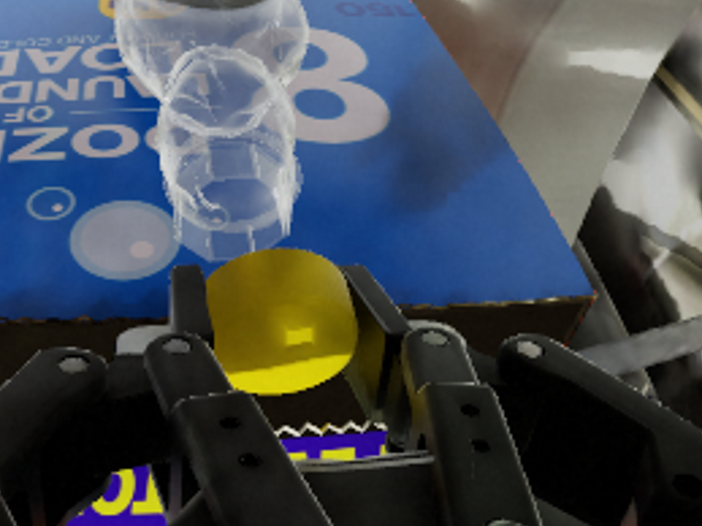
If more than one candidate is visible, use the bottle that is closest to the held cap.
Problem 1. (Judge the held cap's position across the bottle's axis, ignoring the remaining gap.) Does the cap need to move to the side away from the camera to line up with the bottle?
No
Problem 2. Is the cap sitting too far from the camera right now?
Yes
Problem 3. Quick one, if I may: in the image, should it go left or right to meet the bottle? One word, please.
left
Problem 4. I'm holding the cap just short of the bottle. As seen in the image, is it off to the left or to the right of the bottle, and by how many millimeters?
To the right, 6 mm
